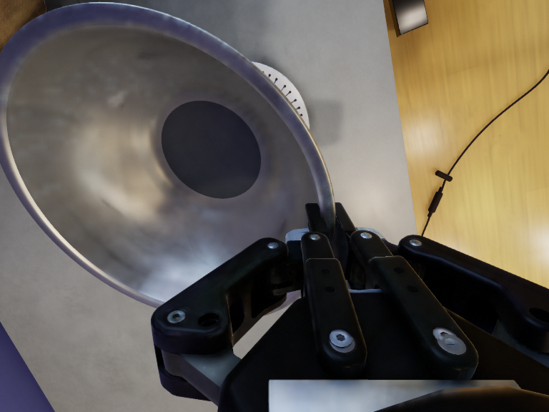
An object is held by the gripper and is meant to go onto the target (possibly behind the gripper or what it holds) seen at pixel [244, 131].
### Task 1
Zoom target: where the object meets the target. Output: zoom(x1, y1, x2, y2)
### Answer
zoom(60, 0, 360, 300)
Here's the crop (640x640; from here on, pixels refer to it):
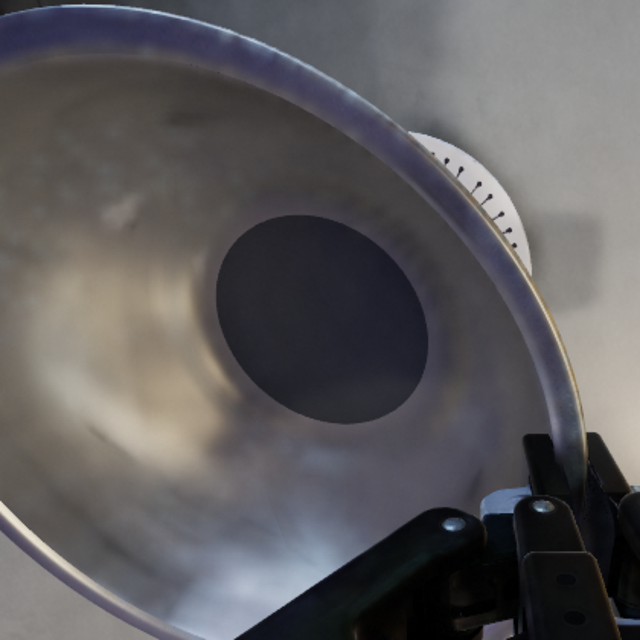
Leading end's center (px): (321, 328)
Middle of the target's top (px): (394, 280)
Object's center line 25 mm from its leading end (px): (291, 361)
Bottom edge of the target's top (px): (397, 413)
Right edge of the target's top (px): (532, 280)
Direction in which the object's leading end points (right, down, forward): [0.22, -0.57, 0.79]
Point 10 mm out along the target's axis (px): (389, 281)
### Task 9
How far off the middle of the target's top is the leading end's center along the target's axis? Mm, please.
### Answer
Can't tell exactly when looking along the axis: about 5 to 31 mm. A look from the side would settle it.
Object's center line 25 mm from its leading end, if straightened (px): (300, 338)
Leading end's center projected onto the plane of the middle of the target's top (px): (335, 321)
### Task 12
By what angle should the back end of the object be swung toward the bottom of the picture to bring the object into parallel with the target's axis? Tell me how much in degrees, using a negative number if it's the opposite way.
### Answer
-18
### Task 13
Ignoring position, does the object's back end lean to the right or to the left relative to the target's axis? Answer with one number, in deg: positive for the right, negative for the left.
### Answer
-9
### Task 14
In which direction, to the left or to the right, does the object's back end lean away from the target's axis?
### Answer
Left
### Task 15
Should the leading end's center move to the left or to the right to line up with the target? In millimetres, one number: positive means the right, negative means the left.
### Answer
23.3
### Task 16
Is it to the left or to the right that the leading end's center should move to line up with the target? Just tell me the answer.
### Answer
Right
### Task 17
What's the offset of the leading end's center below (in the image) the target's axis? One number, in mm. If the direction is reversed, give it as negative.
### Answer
15.7
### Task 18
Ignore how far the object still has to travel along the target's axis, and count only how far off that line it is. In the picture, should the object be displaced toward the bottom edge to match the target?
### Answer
No
